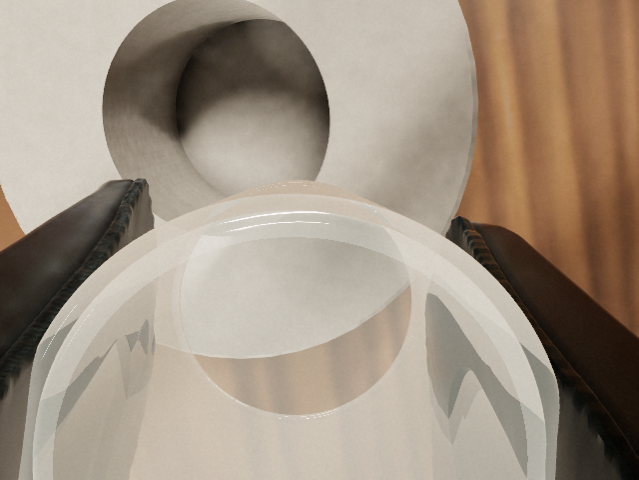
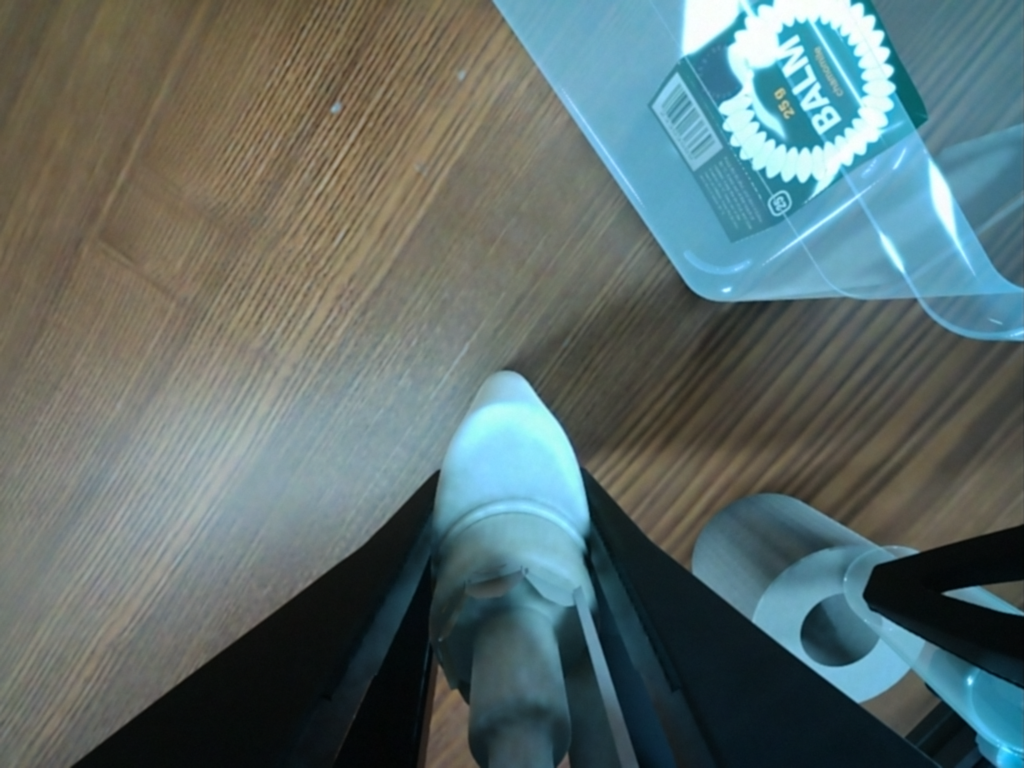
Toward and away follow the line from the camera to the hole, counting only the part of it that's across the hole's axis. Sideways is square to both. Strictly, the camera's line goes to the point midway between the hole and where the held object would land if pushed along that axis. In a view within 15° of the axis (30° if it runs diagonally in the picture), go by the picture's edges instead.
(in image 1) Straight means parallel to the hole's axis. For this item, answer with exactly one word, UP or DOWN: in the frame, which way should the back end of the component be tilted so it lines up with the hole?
DOWN
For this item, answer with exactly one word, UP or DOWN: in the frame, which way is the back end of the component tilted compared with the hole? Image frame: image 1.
UP
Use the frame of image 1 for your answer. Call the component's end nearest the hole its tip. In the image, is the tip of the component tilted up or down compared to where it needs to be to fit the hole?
down
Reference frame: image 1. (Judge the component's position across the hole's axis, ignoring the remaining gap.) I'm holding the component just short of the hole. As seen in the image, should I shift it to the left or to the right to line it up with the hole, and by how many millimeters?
To the left, 13 mm
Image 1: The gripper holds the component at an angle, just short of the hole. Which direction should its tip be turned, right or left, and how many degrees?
Right, 11 degrees
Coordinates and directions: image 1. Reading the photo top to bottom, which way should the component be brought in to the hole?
Toward the top
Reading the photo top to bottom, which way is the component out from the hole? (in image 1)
Toward the bottom
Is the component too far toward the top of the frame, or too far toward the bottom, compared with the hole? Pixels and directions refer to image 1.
Too far toward the bottom
